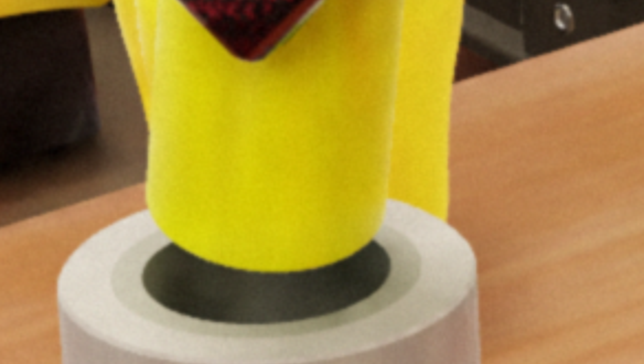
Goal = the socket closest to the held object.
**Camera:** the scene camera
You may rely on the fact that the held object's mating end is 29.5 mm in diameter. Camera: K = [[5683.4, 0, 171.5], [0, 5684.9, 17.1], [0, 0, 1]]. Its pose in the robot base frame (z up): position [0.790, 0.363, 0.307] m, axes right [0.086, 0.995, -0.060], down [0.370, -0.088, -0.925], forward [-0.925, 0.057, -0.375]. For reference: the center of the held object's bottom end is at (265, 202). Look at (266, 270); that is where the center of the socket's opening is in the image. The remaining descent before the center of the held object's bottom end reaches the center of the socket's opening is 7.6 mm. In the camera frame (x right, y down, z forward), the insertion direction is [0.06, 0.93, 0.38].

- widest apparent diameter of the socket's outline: 250 px
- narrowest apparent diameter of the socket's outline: 104 px
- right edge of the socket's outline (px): (391, 263)
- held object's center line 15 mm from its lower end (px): (272, 101)
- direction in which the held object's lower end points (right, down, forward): [-0.05, 0.83, 0.55]
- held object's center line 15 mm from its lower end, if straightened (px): (259, 89)
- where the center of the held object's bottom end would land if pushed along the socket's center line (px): (269, 259)
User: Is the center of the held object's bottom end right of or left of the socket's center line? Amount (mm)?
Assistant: 0 mm
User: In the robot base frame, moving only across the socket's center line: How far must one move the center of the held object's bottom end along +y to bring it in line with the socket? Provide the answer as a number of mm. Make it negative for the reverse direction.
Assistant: -1
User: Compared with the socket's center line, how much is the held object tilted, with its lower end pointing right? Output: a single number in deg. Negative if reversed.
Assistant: -6
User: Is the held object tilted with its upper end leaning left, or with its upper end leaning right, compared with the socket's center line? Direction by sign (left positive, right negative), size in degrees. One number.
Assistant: -6
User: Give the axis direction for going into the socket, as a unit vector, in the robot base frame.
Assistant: [0.00, 0.00, -1.00]
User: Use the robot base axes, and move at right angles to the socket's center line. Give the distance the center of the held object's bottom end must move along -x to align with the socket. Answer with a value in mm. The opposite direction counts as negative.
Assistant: -3
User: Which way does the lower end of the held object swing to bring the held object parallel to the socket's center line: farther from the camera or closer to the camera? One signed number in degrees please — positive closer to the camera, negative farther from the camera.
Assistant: +11
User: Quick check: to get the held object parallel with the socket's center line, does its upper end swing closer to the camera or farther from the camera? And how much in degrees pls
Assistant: 11° farther
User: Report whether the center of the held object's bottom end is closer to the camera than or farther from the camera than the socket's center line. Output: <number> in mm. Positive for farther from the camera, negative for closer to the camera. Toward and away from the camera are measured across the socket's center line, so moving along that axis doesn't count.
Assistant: +3
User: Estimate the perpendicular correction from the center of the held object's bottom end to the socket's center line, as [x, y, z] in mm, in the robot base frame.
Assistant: [3.2, -0.7, 0.0]
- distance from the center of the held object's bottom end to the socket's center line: 3 mm
